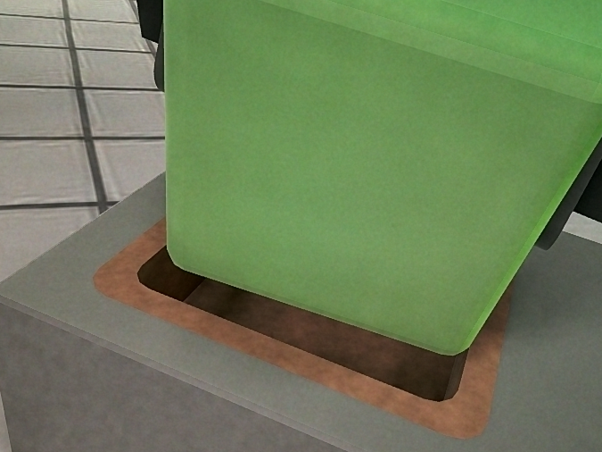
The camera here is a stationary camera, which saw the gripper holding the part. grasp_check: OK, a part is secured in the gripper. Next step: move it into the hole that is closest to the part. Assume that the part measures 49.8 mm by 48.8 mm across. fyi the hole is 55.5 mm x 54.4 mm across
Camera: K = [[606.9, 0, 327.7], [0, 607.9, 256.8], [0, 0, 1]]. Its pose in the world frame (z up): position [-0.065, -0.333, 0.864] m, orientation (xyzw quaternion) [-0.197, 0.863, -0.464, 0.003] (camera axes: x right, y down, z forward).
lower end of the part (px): (345, 220)
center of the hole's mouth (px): (338, 254)
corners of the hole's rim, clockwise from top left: (125, 279), (267, 158), (497, 236), (453, 410)
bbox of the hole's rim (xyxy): [125, 158, 497, 410]
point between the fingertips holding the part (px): (366, 128)
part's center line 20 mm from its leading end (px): (370, 131)
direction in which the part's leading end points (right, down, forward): [-0.18, 0.66, 0.72]
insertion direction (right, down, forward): [-0.18, 0.80, 0.57]
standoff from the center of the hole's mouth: 7.7 mm
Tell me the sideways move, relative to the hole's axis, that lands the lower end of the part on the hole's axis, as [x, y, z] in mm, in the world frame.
[-0.3, 0.1, 0.0]
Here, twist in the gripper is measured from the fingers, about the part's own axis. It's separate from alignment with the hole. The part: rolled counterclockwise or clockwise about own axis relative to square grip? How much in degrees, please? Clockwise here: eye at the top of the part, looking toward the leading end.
8° counterclockwise
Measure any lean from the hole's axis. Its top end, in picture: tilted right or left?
right
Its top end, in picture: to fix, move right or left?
left
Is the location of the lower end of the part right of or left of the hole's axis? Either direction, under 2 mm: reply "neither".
neither
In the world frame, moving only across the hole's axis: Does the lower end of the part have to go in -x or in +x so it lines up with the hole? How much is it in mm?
0.3 mm -x
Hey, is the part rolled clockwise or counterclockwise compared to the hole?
counterclockwise
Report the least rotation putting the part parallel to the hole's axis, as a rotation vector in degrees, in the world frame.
[11, 5, 0]
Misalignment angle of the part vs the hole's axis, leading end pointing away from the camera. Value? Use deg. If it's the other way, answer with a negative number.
12
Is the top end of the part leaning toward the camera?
Yes
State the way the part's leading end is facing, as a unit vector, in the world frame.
[0.08, -0.19, -0.98]
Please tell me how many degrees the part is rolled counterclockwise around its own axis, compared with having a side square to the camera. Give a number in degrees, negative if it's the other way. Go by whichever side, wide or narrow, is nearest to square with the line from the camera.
-3
